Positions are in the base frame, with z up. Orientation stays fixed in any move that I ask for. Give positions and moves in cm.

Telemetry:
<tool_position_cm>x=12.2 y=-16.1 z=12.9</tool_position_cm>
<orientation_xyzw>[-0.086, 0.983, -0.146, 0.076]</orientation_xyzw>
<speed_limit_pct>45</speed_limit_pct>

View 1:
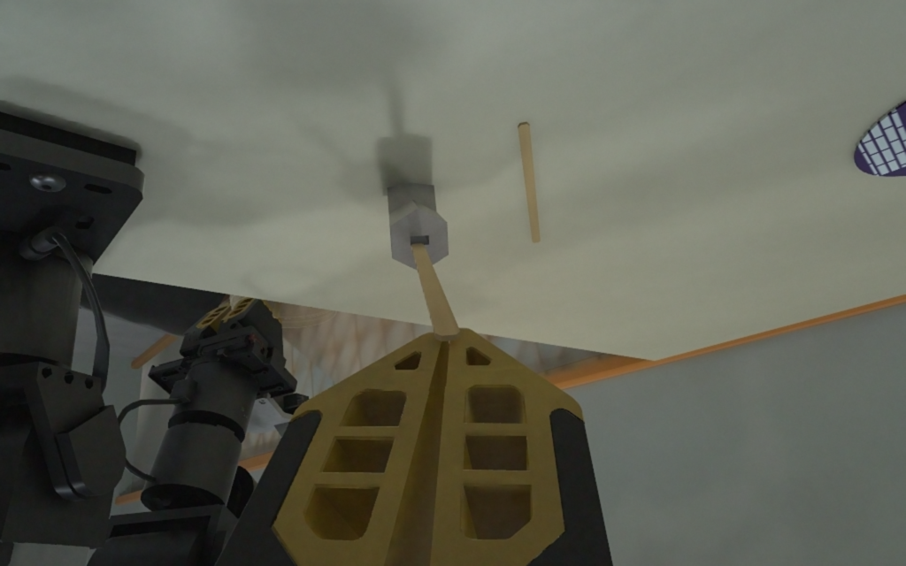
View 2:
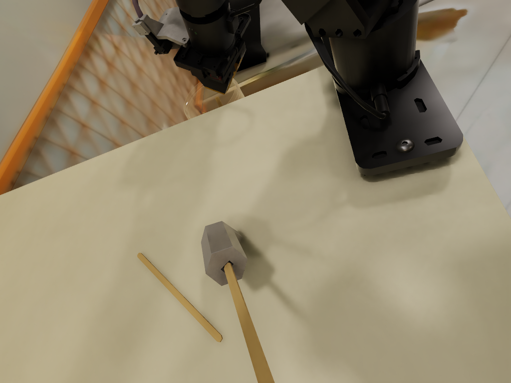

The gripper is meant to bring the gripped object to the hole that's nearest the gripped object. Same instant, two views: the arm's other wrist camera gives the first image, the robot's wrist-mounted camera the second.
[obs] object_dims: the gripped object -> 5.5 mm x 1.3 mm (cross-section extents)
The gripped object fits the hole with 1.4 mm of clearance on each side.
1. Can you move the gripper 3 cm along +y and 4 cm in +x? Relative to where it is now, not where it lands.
x=4.0 y=3.0 z=0.0

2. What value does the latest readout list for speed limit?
45%
